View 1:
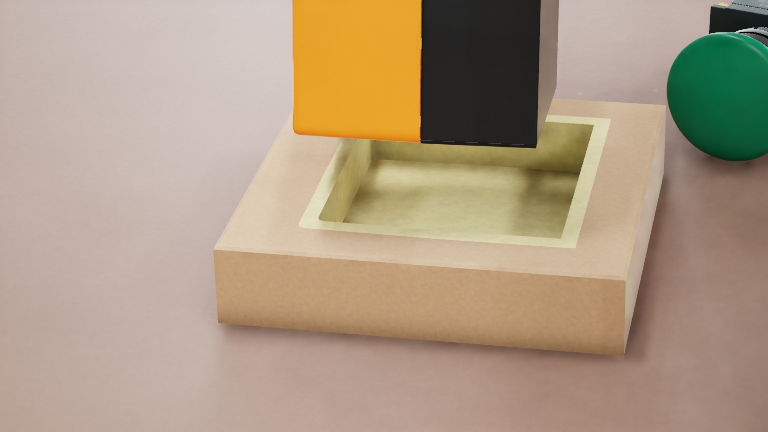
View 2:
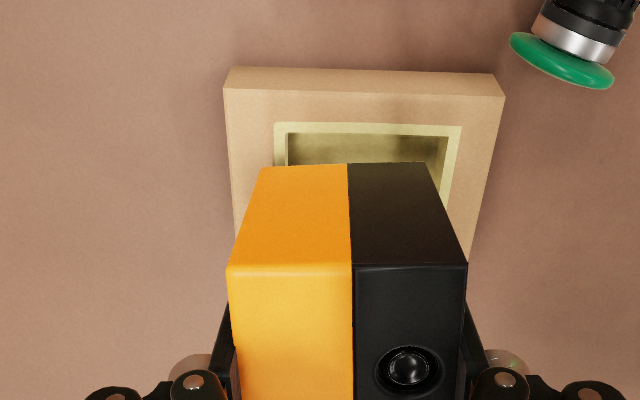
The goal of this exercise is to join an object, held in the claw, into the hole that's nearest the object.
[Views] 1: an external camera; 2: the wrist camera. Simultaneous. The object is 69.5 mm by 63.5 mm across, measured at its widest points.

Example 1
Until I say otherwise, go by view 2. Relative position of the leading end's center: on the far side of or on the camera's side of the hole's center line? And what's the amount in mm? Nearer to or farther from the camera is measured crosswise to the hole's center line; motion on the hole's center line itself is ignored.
3.9 mm to the far side
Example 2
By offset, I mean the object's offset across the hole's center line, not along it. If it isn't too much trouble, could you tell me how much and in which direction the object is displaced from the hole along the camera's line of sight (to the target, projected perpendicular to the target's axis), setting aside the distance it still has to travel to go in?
3.9 mm away from the camera
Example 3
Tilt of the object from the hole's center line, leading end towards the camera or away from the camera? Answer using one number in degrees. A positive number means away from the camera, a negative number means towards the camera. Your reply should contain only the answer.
11.5
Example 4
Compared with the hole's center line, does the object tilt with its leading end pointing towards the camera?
no
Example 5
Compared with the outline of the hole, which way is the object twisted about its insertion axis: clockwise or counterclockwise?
It's twisted counterclockwise.
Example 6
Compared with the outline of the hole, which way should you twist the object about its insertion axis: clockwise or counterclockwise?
Twist it clockwise.
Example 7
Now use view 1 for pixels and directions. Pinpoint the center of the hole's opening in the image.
(460, 171)
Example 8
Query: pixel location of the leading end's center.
(430, 114)
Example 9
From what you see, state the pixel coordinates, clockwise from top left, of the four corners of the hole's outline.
(371, 110), (594, 124), (560, 239), (316, 221)
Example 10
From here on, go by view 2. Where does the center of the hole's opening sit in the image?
(361, 205)
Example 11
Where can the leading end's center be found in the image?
(344, 241)
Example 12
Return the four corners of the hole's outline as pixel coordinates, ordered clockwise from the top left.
(284, 130), (449, 135), (425, 269), (286, 265)
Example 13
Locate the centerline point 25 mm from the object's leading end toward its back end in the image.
(344, 273)
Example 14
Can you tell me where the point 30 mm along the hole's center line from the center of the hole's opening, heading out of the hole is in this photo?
(363, 251)
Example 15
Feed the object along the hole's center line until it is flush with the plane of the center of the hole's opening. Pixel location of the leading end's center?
(343, 213)
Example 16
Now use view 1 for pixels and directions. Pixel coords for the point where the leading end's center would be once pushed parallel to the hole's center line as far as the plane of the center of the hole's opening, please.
(431, 176)
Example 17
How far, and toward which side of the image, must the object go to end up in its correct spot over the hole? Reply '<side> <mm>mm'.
right 8.0mm
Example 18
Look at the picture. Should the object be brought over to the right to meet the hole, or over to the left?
right
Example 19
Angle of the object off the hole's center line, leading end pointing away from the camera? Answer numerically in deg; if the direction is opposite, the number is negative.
-11.4
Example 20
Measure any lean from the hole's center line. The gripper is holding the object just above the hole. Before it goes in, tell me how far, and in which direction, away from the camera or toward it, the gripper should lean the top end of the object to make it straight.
11.4 degrees, toward the camera
